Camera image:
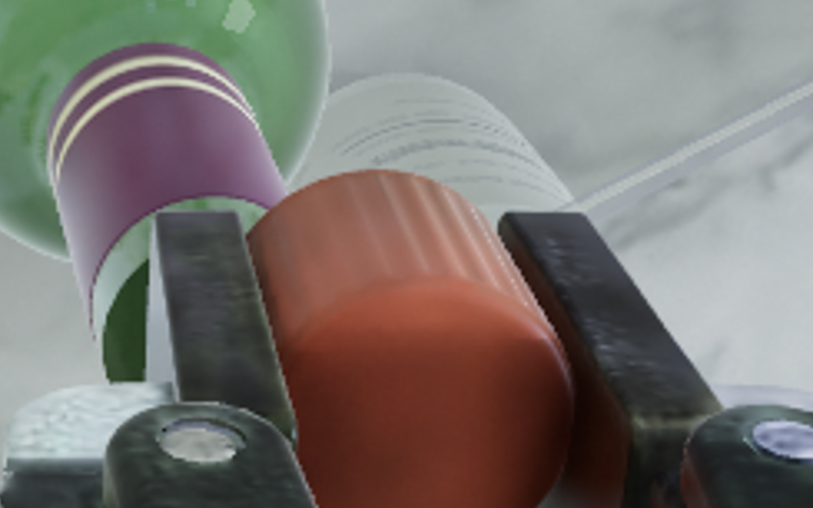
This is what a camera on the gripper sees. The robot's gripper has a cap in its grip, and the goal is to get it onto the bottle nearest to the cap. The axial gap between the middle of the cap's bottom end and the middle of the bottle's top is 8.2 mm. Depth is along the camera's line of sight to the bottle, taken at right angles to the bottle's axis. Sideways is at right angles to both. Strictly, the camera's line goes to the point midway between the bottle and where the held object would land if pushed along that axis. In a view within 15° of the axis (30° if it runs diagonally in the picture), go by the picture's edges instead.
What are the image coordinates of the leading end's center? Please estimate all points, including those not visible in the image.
(365, 304)
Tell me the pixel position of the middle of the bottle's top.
(219, 341)
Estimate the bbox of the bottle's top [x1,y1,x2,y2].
[101, 232, 337, 446]
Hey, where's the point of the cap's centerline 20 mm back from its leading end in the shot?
(412, 421)
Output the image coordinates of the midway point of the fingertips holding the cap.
(355, 322)
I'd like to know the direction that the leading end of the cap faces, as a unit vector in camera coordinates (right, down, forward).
[-0.01, -0.39, 0.92]
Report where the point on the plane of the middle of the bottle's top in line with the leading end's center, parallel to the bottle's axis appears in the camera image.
(344, 263)
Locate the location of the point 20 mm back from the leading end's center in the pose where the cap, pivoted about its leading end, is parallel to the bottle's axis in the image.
(426, 422)
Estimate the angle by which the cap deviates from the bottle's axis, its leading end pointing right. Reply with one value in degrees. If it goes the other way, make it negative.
3
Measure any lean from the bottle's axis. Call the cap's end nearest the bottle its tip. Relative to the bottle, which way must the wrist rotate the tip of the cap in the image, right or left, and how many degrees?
Left, 3 degrees
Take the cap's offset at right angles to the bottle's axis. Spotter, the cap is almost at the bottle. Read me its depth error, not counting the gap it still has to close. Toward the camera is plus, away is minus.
+2.3 mm
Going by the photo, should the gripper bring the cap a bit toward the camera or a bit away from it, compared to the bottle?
A bit away from the camera, 2.3 mm.
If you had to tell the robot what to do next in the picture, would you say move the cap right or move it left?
I'd say move it left.
